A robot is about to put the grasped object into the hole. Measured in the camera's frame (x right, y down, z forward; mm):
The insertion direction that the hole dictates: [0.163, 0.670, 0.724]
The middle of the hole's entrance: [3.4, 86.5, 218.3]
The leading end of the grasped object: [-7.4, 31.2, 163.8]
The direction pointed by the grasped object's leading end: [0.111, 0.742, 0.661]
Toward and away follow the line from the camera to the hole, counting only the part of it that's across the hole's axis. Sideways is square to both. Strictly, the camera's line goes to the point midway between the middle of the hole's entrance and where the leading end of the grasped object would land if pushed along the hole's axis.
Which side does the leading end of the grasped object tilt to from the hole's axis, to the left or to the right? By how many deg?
left, 5°

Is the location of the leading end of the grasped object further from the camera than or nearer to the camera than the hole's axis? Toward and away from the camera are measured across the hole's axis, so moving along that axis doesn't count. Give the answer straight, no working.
further

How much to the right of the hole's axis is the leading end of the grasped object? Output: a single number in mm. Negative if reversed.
3

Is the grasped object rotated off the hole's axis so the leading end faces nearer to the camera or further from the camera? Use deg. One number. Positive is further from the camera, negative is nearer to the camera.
-4
